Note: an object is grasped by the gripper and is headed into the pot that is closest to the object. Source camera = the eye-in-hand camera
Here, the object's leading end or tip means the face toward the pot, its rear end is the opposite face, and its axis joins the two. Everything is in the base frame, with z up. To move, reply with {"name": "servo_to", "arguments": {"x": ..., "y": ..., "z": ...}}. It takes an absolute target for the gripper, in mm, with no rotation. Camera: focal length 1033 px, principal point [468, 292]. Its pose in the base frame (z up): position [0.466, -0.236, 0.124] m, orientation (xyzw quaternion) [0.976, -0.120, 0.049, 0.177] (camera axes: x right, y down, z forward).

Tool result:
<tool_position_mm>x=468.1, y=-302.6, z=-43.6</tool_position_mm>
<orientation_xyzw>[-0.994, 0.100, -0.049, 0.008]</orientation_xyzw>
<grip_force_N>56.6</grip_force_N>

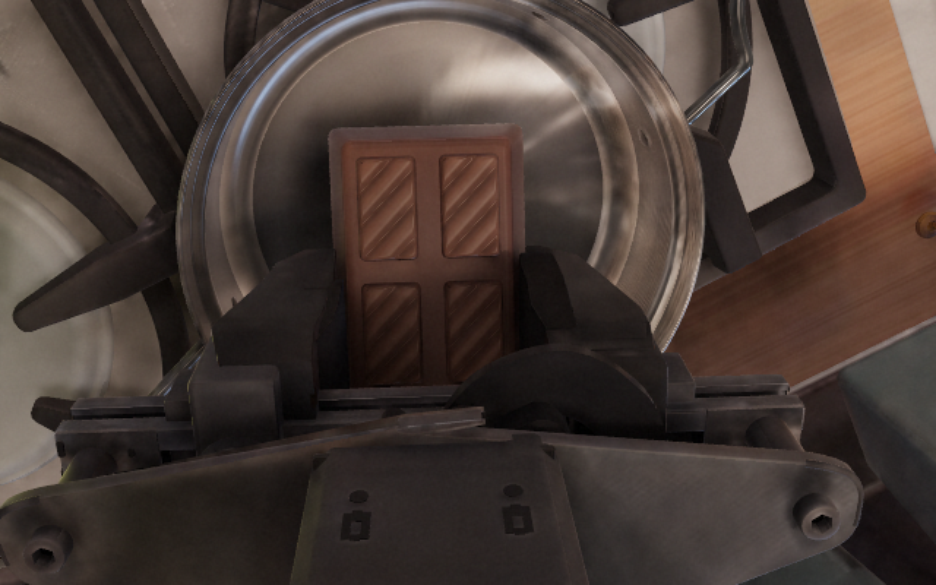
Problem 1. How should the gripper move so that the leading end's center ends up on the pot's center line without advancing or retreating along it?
{"name": "servo_to", "arguments": {"x": 475.2, "y": -293.6, "z": -43.6}}
